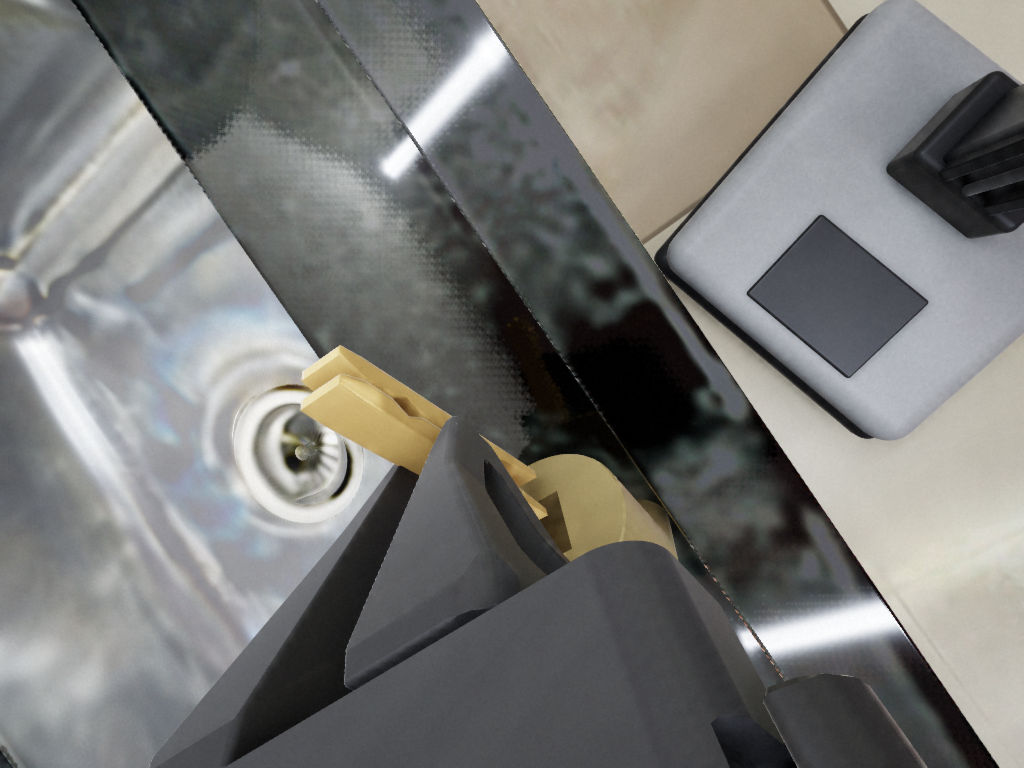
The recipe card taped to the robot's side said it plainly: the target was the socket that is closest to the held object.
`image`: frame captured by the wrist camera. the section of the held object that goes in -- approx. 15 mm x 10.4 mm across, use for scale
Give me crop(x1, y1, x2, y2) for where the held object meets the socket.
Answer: crop(440, 440, 620, 620)
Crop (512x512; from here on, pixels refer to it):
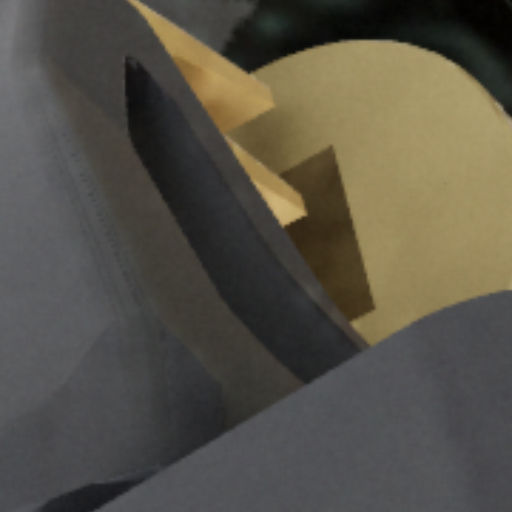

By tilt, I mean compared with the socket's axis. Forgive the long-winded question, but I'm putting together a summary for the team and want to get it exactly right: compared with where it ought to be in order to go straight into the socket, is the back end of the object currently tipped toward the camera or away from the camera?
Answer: Toward

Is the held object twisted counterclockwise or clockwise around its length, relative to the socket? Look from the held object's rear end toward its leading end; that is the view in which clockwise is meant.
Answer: clockwise

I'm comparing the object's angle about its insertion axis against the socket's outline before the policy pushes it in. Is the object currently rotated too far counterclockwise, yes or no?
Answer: No.

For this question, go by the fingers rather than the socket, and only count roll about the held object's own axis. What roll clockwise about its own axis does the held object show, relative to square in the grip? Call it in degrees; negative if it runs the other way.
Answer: 6

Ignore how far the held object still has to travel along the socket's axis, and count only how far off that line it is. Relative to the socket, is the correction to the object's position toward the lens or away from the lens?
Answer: Toward the lens

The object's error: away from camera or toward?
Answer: Away from the camera.

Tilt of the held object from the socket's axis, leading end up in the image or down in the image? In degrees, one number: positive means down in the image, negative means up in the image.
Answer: -6

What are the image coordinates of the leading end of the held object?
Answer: [245, 171]

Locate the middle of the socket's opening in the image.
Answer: [286, 259]

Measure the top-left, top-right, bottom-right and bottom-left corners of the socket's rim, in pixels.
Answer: [207, 215], [332, 144], [375, 309], [235, 383]

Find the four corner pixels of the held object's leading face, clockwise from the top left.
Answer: [189, 130], [269, 88], [306, 214], [220, 257]

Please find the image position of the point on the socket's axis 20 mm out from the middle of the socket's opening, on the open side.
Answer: [172, 162]

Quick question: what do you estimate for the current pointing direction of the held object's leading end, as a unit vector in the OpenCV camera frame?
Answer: [0.52, 0.46, 0.72]

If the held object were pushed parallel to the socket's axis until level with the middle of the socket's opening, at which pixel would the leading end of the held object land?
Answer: [276, 197]
